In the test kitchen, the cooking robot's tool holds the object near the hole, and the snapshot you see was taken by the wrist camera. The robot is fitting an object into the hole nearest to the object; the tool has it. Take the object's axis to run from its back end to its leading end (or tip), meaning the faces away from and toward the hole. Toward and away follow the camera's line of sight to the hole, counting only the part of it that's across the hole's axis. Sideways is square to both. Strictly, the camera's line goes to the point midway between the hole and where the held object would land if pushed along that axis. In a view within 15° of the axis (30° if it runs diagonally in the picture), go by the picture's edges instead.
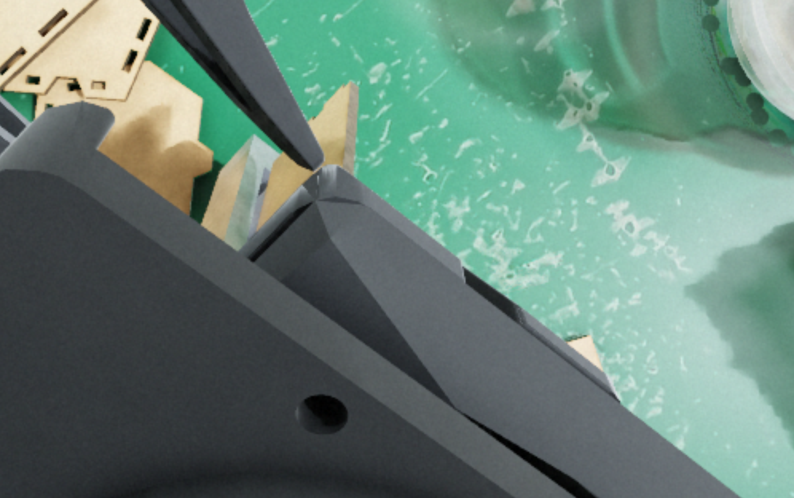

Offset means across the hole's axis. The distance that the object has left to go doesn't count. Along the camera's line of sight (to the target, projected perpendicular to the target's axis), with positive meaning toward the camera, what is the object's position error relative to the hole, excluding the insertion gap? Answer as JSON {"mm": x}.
{"mm": 6.9}
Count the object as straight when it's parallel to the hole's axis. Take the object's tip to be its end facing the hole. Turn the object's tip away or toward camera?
toward
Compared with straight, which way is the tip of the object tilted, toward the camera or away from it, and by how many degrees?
Away from the camera, 3°
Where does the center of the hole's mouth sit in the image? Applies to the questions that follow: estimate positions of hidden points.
[259, 225]
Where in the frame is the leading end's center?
[264, 219]
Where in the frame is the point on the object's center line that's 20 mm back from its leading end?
[318, 165]
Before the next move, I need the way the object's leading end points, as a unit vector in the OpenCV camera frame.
[-0.61, 0.64, 0.48]
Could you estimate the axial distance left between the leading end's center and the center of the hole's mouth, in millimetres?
5.6 mm
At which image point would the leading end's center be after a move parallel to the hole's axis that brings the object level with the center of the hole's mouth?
[250, 234]
